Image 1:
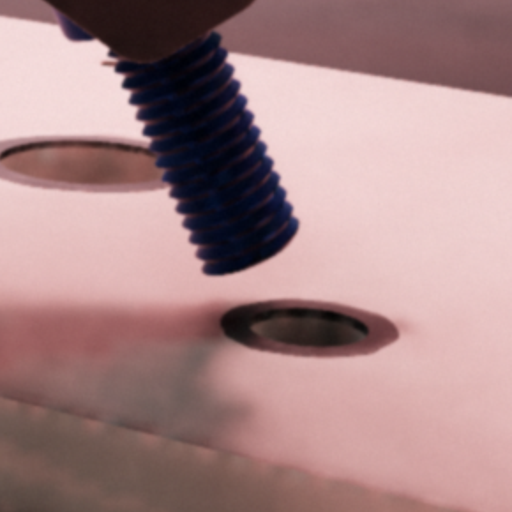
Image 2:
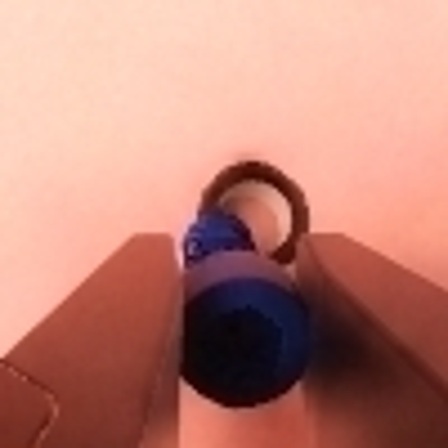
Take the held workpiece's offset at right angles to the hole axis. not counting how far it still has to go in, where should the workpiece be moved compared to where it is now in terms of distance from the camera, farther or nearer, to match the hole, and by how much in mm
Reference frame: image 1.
nearer, 3.9 mm
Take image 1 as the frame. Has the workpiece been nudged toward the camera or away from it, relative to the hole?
Away from it
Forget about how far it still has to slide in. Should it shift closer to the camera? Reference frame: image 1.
Yes
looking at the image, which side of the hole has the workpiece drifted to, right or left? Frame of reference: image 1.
left
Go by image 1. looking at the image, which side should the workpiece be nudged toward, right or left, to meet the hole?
right
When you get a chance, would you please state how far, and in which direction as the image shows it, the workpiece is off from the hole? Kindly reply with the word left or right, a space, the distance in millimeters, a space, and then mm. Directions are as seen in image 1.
left 4.6 mm
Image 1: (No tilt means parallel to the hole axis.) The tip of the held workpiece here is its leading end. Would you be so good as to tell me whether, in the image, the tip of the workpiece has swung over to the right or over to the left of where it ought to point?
It has swung 26° over to the right.
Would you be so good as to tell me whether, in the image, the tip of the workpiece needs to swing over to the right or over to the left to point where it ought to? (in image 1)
It needs to swing 26° over to the left.
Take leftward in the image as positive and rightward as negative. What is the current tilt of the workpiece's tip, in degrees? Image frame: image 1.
-26°
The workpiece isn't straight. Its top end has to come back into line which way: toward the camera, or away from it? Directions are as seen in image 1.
away
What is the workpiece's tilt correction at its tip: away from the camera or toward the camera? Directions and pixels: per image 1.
The tip needs 5° toward the camera.
